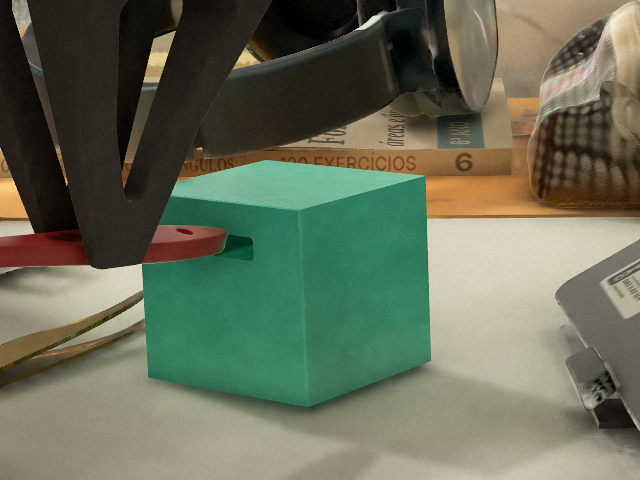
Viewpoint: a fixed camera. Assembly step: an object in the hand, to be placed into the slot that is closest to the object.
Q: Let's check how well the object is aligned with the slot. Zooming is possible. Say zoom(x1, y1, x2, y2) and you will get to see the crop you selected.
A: zoom(150, 170, 290, 310)
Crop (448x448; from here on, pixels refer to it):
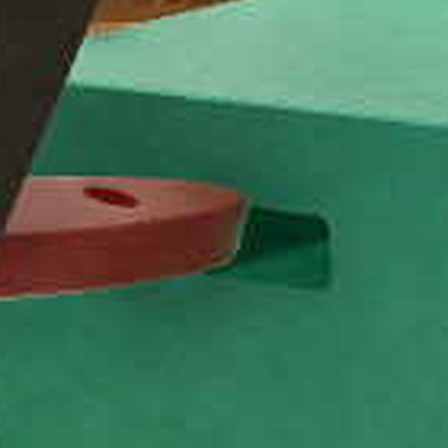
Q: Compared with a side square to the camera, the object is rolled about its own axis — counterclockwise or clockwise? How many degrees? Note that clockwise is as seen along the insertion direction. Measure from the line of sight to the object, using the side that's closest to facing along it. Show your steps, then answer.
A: Across its leading end, its midline runs from (226, 253) to (242, 189)
Square to the camera, that would run from (236, 255) to (232, 187)
So it's rolled about 22° clockwise
Final answer: 22 deg clockwise
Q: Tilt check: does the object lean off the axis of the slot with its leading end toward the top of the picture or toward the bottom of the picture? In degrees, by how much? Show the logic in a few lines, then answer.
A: Leading end at (234, 221)
20 mm back along its center line: (51, 233)
If it were straight, that would be at (49, 272)
The difference has a component of 37.8 px toward the top of the picture
At about 14.03 px/mm, that's 37.8 / 14.03 = 2.7 mm
Its rear end leans asin(2.7 / 20) = 8° that way, so its leading end points toward the bottom of the picture
Final answer: 8 deg down
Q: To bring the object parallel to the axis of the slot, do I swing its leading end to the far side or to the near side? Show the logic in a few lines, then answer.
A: If it were straight, the object would be seen about 43° from end-on
It's seen about 41° from end-on
Its rear end leans 43 - 41 = 2° to the near side, so its leading end points to the far side
Final answer: Near side
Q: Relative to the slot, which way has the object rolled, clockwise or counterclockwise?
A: Clockwise
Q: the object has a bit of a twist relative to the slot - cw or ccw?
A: cw
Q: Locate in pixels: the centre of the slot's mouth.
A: (263, 245)
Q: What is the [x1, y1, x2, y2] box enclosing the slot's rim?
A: [194, 199, 332, 292]
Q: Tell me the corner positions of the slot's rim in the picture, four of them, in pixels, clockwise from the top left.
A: (194, 199), (329, 217), (332, 292), (198, 273)
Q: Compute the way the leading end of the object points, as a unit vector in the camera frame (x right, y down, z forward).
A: [0.62, -0.04, 0.78]
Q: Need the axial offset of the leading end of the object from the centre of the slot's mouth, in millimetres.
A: 2.6
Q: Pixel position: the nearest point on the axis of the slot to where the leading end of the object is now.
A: (240, 252)
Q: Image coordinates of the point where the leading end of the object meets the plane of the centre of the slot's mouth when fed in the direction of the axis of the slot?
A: (257, 215)
